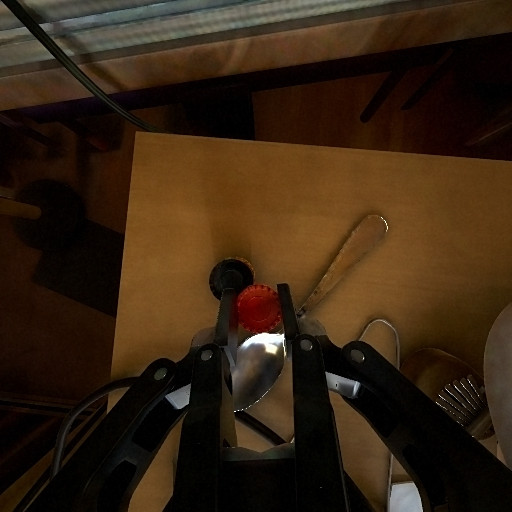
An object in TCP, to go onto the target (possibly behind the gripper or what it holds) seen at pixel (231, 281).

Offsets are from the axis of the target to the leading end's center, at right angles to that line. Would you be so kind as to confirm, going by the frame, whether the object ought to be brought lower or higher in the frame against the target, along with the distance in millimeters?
Higher, 17.0 mm
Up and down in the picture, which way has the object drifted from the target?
Down
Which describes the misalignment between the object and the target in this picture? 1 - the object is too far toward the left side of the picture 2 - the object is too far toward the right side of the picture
2
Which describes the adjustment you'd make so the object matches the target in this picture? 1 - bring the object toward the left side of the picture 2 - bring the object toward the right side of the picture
1
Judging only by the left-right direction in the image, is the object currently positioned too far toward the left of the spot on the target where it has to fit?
No
